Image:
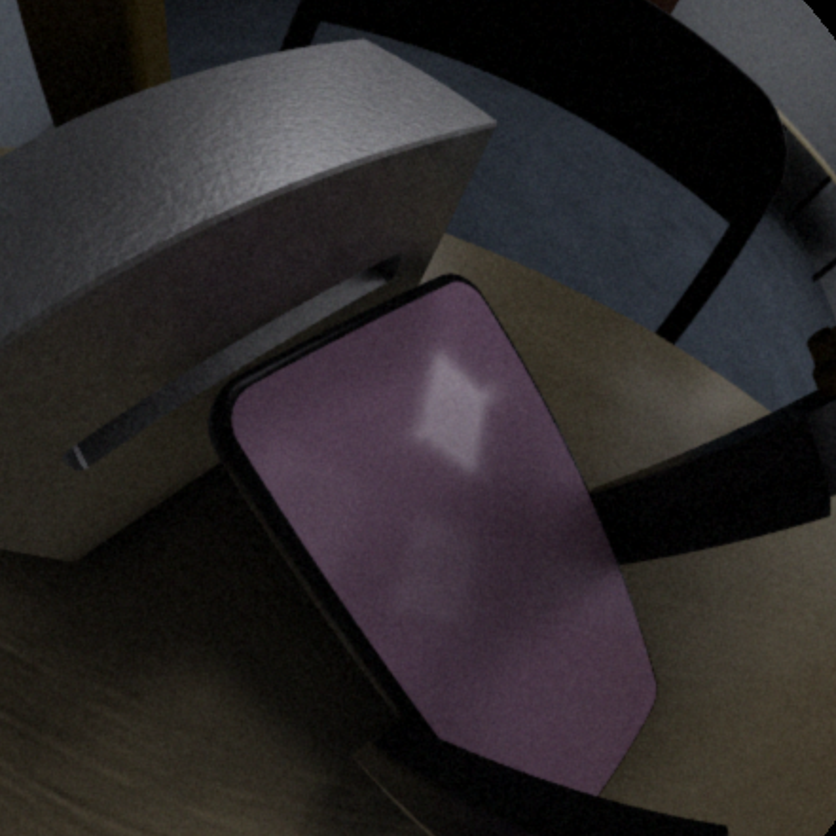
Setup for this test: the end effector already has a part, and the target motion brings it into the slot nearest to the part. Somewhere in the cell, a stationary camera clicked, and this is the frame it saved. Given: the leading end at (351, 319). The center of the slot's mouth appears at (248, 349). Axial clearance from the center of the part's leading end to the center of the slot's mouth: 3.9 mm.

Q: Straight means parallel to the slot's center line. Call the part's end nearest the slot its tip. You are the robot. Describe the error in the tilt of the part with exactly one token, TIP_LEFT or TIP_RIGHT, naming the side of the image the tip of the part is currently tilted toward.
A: TIP_RIGHT

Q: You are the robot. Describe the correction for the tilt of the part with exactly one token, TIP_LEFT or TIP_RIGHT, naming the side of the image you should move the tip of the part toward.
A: TIP_LEFT

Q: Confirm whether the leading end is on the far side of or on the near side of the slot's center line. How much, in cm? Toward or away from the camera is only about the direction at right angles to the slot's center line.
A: 1.23 cm to the far side

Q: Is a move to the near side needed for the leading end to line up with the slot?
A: yes

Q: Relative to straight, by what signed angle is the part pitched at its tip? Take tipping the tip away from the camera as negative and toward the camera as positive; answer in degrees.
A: +11°

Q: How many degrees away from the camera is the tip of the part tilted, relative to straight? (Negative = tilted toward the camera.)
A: -11°

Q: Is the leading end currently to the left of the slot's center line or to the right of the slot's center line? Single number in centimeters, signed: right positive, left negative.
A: 1.86

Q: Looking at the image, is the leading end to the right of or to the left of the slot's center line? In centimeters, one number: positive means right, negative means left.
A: 1.86

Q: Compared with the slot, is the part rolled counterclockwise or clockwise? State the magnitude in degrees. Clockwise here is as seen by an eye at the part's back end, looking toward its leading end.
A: 9° clockwise

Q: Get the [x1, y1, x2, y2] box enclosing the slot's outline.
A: [63, 257, 402, 469]

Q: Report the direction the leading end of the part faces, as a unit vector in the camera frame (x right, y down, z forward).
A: [-0.53, -0.85, -0.01]

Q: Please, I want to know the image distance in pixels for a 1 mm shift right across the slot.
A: 5.5

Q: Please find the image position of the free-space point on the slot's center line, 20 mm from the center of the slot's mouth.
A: (315, 435)

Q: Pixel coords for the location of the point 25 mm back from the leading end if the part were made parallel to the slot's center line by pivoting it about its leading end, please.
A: (433, 414)

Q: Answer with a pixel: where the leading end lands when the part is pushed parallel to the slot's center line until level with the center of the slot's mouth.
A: (339, 306)
